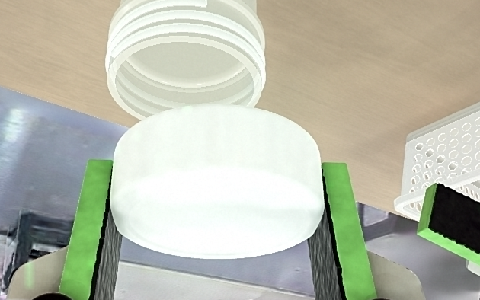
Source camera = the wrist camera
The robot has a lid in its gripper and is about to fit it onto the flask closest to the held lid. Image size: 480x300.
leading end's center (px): (216, 161)
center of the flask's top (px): (183, 88)
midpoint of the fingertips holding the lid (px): (216, 180)
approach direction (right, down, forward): [0.02, -0.89, 0.45]
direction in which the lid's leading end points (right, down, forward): [0.01, -0.88, 0.47]
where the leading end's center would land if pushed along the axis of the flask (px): (217, 85)
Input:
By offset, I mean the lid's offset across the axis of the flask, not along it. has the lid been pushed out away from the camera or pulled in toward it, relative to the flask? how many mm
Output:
pulled in toward the camera, 2.2 mm
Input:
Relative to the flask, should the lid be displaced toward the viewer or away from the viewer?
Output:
Away from the viewer
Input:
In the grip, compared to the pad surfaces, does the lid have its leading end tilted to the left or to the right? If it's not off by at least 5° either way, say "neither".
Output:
neither
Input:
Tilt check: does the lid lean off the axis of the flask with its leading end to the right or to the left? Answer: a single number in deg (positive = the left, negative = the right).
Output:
0
